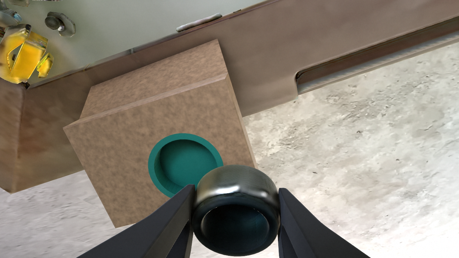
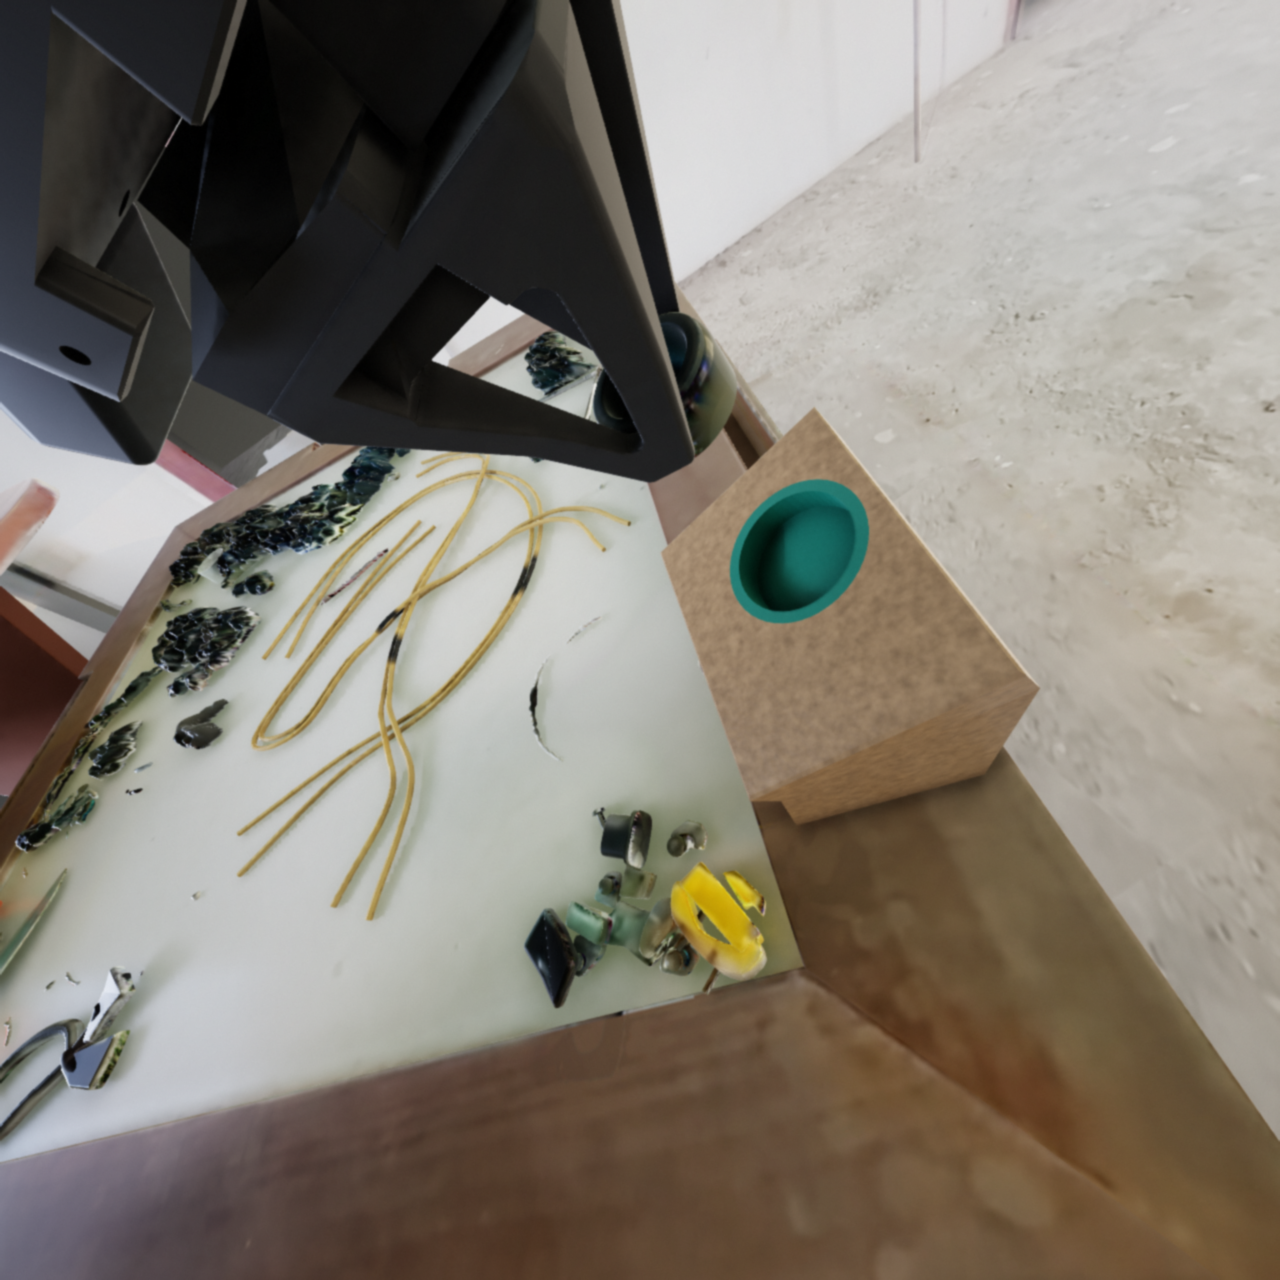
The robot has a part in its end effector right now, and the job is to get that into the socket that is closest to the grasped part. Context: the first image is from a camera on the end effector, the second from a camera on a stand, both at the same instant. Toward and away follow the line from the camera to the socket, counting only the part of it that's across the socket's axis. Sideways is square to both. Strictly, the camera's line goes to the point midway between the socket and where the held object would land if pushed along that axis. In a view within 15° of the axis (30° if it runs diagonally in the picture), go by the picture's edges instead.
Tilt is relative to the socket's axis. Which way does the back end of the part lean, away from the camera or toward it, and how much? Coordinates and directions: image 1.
Away from the camera, 10 degrees.
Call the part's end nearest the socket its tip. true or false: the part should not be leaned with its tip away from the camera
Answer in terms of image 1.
false
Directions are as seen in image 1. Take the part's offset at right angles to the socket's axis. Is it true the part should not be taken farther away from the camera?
No
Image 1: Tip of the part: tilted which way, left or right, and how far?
3° to the left
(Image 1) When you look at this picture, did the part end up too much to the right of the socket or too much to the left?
right
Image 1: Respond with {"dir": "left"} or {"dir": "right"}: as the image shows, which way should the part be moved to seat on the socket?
{"dir": "left"}
